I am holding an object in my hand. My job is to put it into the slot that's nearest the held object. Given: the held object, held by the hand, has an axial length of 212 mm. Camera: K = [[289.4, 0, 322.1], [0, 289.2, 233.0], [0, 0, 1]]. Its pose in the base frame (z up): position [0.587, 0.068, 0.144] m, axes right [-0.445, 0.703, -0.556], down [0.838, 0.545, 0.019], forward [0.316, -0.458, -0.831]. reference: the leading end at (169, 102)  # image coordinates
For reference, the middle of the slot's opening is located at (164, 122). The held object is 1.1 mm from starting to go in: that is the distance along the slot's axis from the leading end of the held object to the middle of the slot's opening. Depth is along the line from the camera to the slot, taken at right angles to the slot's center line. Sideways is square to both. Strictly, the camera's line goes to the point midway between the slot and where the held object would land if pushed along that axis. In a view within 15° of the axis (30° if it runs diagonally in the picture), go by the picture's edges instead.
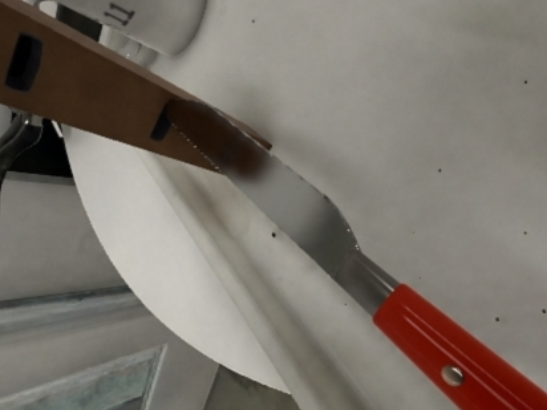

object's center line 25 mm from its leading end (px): (197, 127)
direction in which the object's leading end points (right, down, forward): [-0.69, -0.59, 0.42]
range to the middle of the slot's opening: 16.0 cm
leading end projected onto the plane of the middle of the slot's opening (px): (168, 101)
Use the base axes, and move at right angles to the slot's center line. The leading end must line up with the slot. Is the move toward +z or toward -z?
-z
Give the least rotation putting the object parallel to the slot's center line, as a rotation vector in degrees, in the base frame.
[1, 0, -1]
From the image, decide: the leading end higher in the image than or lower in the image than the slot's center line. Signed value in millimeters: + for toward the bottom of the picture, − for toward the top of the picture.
-8
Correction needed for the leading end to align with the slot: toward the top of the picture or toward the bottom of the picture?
down
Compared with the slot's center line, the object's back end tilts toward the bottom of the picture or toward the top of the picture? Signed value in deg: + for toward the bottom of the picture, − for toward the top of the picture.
-2
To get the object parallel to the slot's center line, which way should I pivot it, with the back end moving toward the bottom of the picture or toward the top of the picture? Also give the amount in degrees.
down, 2°
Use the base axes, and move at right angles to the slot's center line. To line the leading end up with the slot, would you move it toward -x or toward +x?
+x
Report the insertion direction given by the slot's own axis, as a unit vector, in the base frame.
[-0.08, -1.00, 0.00]
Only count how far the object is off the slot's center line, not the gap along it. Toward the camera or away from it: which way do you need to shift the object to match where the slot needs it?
Away
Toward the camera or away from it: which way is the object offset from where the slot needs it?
Toward
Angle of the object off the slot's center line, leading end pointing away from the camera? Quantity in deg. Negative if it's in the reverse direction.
-1
